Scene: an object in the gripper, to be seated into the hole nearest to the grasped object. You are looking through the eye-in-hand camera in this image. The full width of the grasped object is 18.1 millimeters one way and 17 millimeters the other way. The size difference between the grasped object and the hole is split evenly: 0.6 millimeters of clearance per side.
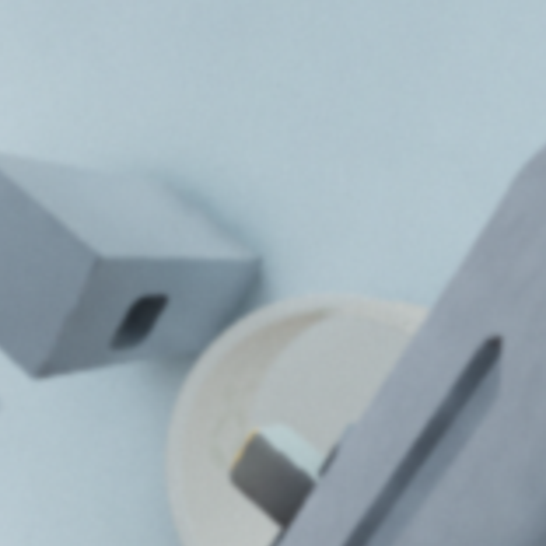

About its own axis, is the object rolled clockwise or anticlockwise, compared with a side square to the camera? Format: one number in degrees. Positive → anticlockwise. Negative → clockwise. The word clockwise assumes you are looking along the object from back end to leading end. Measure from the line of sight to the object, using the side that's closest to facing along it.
26
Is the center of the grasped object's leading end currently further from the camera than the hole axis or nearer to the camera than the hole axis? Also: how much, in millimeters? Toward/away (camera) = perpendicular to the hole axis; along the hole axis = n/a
Can't tell exactly from this view: probably between 16.0 mm nearer and 5.0 mm nearer. A closer look or another angle would help.
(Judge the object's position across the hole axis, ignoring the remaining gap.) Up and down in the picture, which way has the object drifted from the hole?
Down
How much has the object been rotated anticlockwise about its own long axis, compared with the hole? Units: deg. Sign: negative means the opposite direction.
0
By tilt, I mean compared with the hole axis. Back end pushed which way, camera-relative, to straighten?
Away from the camera.
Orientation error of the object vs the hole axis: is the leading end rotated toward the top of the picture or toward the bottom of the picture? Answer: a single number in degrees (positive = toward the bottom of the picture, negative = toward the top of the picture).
1
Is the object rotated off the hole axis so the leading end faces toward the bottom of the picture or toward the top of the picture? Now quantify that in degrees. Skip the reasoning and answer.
down, 1°
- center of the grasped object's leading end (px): (251,447)
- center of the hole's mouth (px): (139,322)
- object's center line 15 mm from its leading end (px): (293,483)
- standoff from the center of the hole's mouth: 50.7 mm
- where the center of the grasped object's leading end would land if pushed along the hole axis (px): (117,330)
